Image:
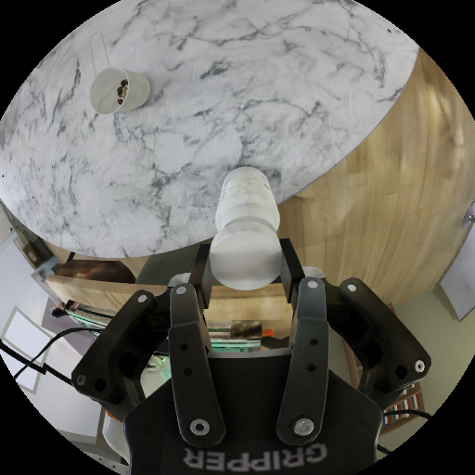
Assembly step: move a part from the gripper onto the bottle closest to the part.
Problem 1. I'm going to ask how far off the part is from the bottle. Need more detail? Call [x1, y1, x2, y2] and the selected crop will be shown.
[190, 170, 310, 290]
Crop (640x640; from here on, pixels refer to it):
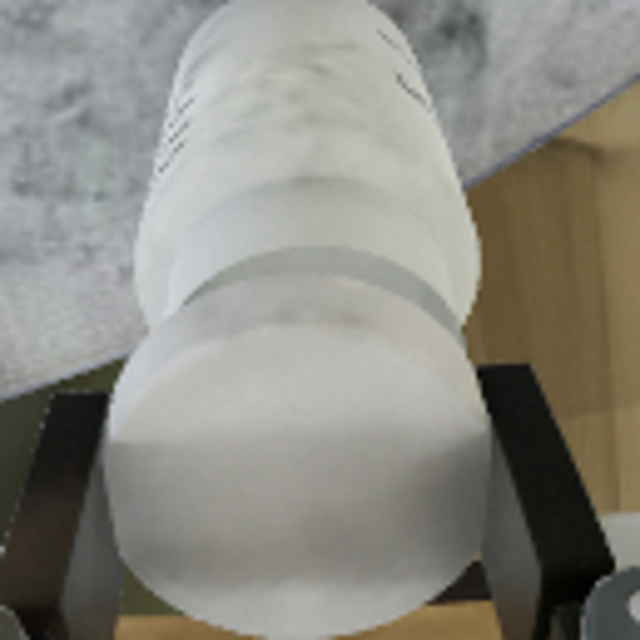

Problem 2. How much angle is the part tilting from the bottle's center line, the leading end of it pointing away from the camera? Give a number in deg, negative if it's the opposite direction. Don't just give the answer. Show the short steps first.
If it were straight, the part would be seen about 44° from end-on
It's seen about 36° from end-on
Its rear end leans 44 - 36 = 8° toward the camera, so its leading end points away from the camera
So: 8

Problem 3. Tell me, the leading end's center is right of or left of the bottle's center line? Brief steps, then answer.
Leading end at (297,441), bottle at (313,376)
Gap along the axis ≈ 10.6 mm
Pushed straight on, it lands at (296,386)
Its miss has a component of 17.2 px left
Scale that way ≈ 7.59 px/mm
Offset = 17.2 / 7.59 = 2.3 mm
So: left

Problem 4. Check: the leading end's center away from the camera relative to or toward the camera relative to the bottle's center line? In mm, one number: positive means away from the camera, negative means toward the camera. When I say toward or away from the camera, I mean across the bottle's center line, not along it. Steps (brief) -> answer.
Leading end at (297,441), bottle at (313,376)
Gap along the axis ≈ 10.6 mm
Pushed straight on, it lands at (296,386)
Its miss has a component of 9.5 px away from the camera
Scale that way ≈ 5.77 px/mm
Offset = 9.5 / 5.77 = 1.6 mm
So: 1.6
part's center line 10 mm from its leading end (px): (299,491)
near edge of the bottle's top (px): (309,244)
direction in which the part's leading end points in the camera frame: [0.02, -0.52, 0.86]
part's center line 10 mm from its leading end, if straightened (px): (299,499)
